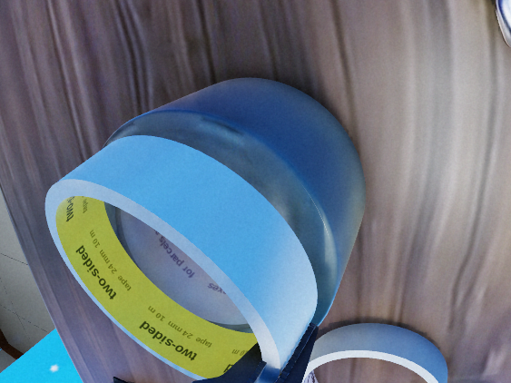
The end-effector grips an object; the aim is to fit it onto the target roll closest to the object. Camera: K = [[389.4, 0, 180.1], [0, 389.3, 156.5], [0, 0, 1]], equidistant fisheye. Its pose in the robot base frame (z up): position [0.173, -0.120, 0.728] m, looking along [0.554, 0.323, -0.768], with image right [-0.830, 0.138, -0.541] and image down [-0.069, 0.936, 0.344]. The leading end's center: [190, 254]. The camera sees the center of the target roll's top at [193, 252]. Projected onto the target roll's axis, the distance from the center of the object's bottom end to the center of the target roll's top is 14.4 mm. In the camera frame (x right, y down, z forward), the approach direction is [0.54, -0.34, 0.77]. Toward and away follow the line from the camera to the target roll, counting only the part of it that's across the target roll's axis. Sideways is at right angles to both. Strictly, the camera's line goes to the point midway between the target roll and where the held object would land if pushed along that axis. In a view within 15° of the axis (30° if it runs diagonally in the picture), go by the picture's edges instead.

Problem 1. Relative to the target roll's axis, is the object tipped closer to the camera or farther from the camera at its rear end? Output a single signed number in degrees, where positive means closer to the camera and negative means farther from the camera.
-12.7
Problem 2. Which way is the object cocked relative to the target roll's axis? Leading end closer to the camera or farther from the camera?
closer
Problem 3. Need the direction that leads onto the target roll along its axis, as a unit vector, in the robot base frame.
[0.00, 0.00, -1.00]
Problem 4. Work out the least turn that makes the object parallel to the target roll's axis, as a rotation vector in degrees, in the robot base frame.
[11, -6, 0]
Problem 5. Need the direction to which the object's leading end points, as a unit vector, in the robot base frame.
[-0.11, -0.20, -0.97]
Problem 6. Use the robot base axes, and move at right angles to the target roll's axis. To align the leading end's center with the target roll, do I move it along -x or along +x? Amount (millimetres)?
+x, 8.8 mm
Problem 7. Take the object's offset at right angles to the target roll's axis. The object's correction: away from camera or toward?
Away from the camera.
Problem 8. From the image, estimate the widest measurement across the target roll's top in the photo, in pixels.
282 px
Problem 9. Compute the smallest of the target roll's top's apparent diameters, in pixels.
203 px
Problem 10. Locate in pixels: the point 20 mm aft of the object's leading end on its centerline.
[154, 294]
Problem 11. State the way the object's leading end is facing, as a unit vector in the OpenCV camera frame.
[0.59, -0.51, 0.62]
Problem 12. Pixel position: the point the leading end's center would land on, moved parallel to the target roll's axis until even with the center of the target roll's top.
[210, 234]
